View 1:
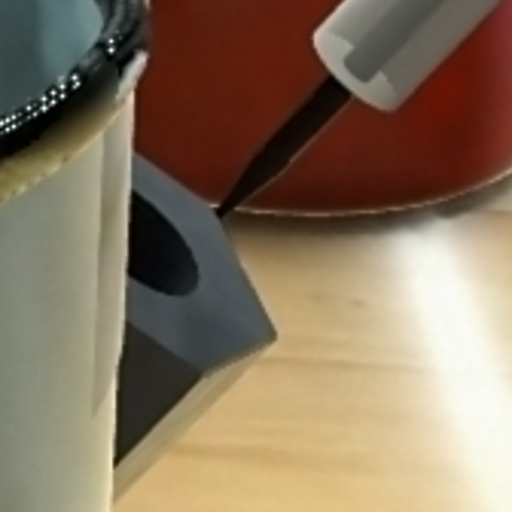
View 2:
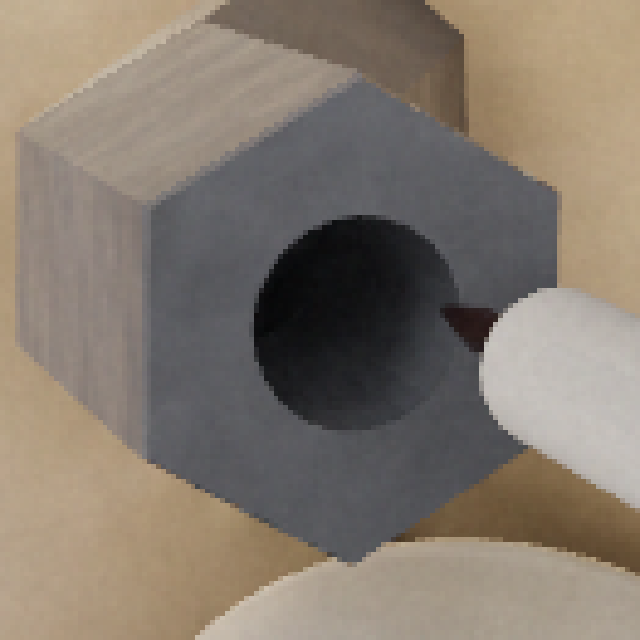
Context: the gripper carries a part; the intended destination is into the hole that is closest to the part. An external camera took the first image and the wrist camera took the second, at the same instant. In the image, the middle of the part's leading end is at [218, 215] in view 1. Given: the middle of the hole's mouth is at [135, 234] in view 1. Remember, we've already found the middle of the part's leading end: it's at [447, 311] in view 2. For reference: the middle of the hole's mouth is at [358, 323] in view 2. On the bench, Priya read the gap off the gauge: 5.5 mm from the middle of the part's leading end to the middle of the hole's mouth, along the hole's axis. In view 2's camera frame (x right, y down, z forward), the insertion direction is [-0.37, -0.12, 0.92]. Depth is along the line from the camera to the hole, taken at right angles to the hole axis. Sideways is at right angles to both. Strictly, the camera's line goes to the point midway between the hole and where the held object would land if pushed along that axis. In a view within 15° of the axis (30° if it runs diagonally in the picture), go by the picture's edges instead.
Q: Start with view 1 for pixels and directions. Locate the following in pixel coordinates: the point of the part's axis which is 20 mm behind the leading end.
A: [391, 32]
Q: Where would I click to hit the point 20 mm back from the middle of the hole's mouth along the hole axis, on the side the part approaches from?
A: [303, 53]
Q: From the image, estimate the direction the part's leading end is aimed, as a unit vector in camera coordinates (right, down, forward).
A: [-0.64, 0.66, 0.39]
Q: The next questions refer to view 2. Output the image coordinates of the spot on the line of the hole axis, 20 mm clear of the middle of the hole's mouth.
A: [481, 395]
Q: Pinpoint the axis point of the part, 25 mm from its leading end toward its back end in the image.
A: [626, 403]
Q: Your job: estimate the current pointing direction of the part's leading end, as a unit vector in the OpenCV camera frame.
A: [-0.37, -0.12, 0.92]
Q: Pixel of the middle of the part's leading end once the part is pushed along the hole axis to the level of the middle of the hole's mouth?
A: [414, 294]
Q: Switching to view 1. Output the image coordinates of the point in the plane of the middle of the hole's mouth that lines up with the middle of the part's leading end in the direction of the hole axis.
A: [173, 263]
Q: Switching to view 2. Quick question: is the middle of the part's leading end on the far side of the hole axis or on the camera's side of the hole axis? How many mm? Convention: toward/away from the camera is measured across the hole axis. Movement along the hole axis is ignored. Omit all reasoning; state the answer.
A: far side, 2.2 mm
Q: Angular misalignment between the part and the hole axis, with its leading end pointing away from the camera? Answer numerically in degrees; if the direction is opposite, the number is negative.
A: 0
